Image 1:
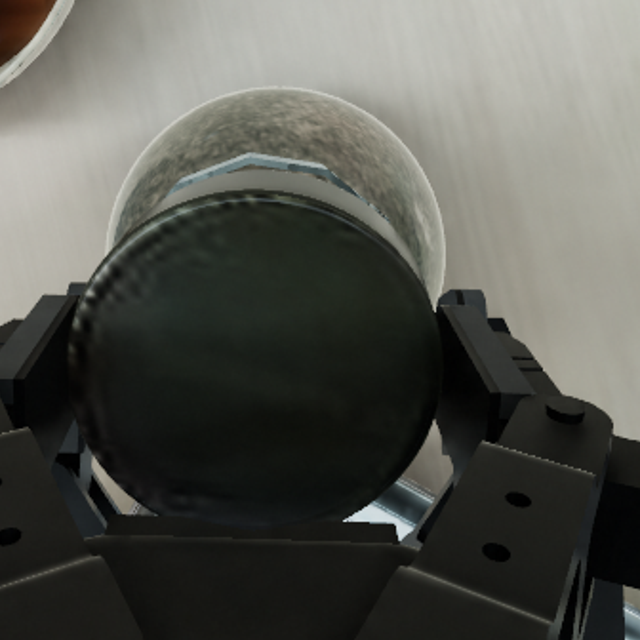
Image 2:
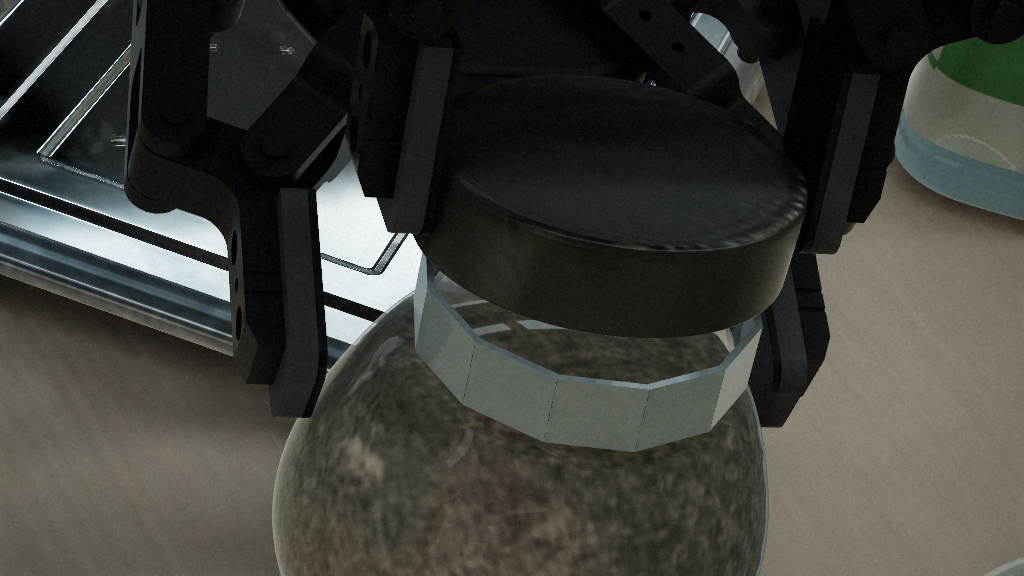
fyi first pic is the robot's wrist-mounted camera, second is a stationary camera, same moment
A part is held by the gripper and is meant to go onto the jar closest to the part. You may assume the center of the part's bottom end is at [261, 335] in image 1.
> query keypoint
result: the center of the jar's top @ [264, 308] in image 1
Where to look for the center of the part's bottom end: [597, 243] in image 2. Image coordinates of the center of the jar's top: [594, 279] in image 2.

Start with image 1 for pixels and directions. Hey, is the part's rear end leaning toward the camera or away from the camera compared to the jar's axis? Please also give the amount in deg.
Away, 8°
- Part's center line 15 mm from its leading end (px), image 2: [611, 168]
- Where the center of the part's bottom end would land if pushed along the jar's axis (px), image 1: [261, 328]
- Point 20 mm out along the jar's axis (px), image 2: [615, 187]
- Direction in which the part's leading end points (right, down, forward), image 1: [0.01, -0.20, 0.98]
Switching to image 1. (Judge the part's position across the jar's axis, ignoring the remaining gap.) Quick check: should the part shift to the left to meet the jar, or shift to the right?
It should shift to the right.
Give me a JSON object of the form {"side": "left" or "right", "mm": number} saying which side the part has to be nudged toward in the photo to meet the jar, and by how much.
{"side": "right", "mm": 0.7}
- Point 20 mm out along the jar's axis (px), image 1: [265, 336]
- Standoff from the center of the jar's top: 4.8 mm
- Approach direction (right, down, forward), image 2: [-0.17, 0.79, 0.58]
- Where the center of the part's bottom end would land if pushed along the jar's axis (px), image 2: [592, 264]
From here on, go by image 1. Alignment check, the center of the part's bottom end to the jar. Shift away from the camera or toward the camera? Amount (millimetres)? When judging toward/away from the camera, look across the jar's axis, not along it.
Toward, 4.2 mm
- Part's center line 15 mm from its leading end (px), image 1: [261, 370]
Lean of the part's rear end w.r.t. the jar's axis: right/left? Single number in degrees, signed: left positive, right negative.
1
